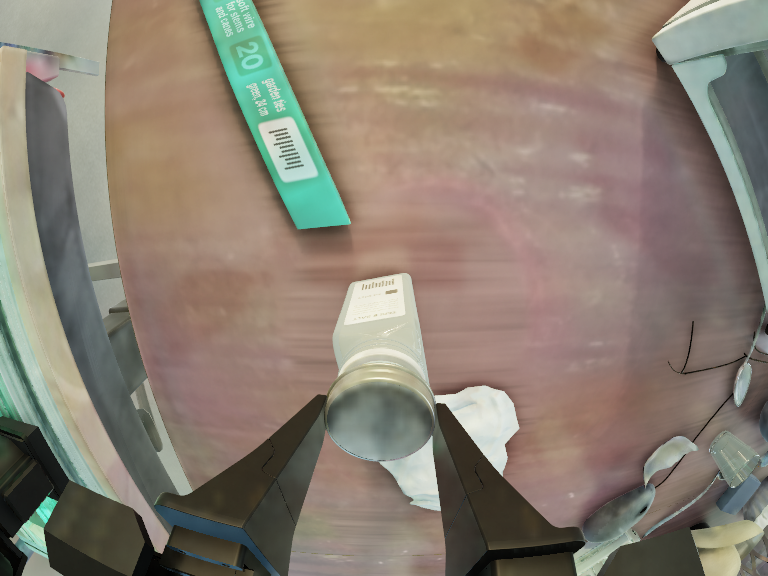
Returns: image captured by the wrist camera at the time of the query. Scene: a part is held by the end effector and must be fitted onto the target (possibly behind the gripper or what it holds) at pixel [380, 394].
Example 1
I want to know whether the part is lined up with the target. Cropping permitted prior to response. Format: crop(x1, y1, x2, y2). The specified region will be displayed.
crop(260, 310, 460, 510)
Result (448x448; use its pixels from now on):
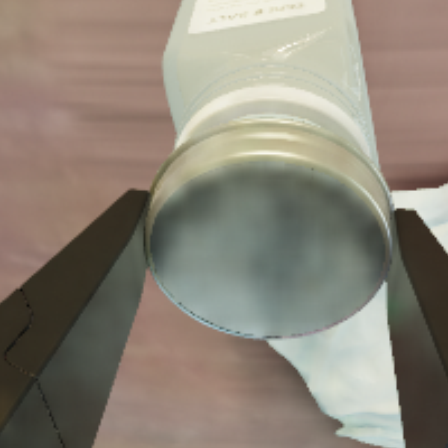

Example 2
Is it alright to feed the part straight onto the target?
Yes. It's lined up and straight, so guide it straight on.

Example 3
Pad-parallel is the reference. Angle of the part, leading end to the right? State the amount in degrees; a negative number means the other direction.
-1

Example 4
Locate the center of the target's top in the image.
(270, 188)

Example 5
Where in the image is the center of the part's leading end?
(270, 219)

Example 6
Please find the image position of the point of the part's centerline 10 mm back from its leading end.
(267, 254)

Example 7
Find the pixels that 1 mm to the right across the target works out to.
5.2

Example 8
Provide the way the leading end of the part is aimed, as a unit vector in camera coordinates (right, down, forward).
[0.04, -0.33, 0.94]

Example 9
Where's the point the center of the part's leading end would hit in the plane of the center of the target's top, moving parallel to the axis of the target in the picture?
(271, 188)

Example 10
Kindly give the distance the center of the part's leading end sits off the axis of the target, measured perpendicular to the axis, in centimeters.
0.0 cm
